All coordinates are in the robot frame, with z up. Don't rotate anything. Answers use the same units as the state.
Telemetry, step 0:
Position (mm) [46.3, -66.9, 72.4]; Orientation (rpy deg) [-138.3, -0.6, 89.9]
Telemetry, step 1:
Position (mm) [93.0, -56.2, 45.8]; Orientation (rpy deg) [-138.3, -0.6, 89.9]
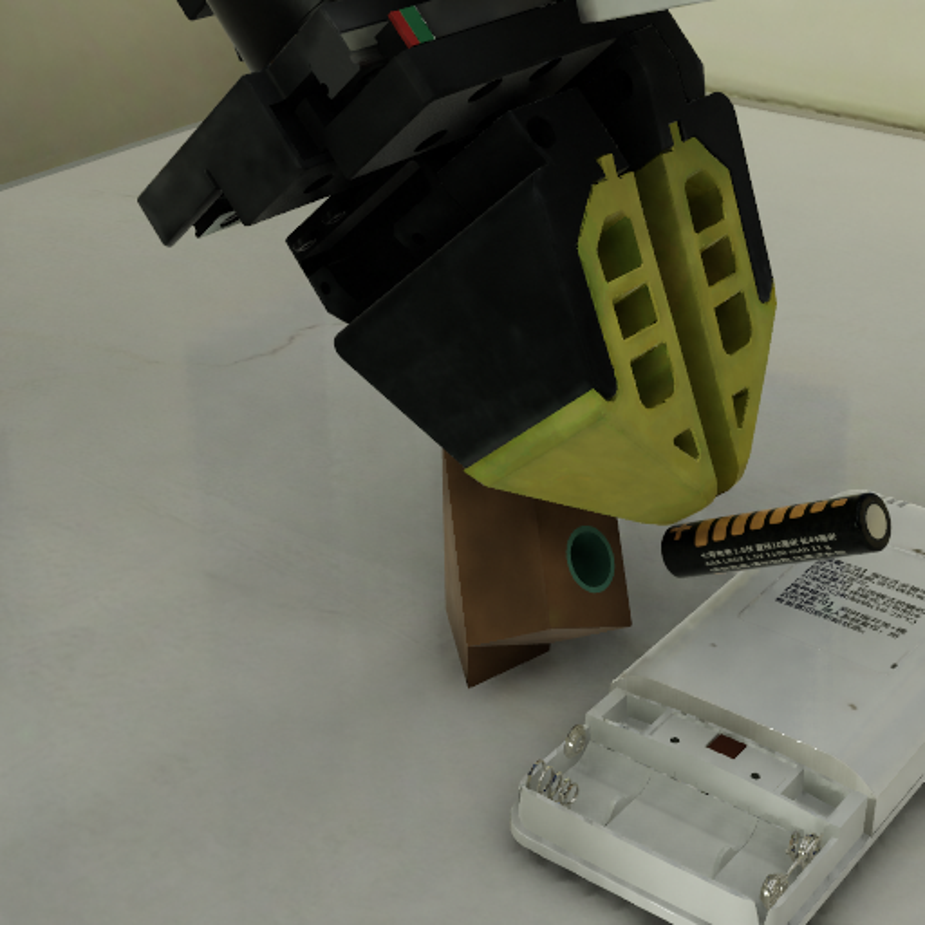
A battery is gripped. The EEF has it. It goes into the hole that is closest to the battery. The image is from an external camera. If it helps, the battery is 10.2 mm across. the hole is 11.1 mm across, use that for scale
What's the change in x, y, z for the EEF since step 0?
[46.7, 10.7, -26.6]
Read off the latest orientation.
[-138.3, -0.6, 89.9]
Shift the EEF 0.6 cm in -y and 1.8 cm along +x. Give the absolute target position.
[111.0, -62.2, 45.8]
